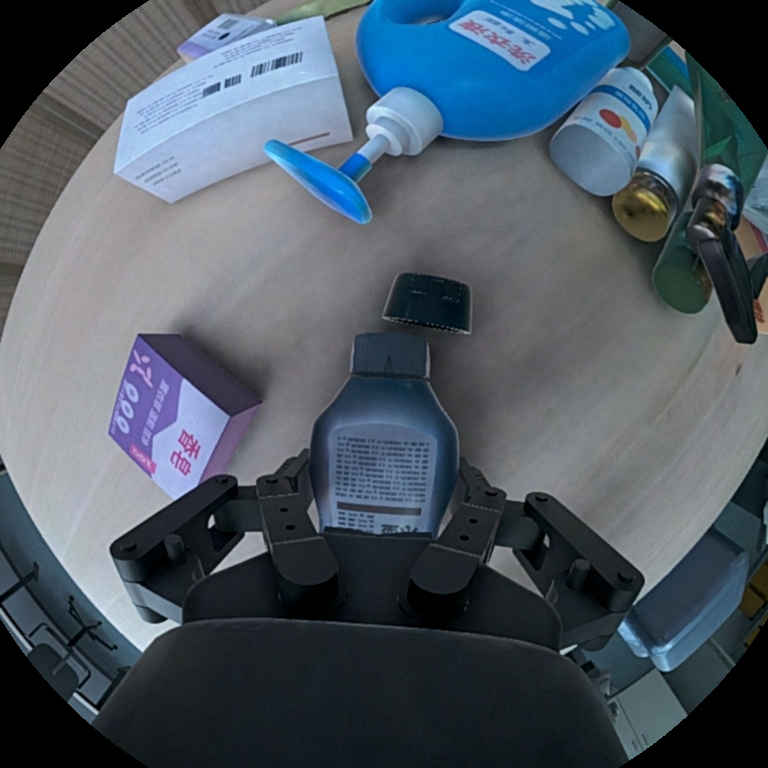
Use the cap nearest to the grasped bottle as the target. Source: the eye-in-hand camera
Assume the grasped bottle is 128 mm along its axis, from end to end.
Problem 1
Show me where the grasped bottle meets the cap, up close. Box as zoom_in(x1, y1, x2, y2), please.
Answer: zoom_in(240, 290, 570, 620)
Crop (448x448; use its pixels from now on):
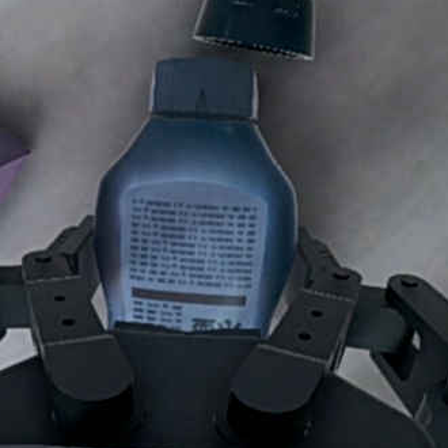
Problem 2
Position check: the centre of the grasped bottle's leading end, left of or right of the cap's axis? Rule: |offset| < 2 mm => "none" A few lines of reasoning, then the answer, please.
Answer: Leading end at (205, 68), cap at (252, 47)
Gap along the axis ≈ 9.2 mm
Pushed straight in, it lands at (210, 40)
Its miss has a component of 42.8 px left
Scale that way ≈ 3.06 px/mm
Offset = 42.8 / 3.06 = 14.0 mm
Answer: Left
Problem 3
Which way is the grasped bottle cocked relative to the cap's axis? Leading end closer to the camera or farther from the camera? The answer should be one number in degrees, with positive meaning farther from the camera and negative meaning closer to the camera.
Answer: +12
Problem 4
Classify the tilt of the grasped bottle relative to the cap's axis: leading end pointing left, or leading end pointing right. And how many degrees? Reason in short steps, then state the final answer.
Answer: Leading end at (205, 68)
50 mm back along its center line: (195, 219)
If it were straight, that would be at (181, 209)
The difference has a component of 17.0 px right
At about 2.94 px/mm, that's 17.0 / 2.94 = 5.8 mm
Its rear end leans asin(5.8 / 50) = 7° that way, so its leading end points left
Answer: Left, 7°
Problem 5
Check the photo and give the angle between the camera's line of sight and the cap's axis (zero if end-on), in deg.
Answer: 87°
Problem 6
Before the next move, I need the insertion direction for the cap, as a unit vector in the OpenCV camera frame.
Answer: [0.17, -0.97, -0.16]
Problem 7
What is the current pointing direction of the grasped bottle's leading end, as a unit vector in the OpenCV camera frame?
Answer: [0.06, -1.00, 0.05]
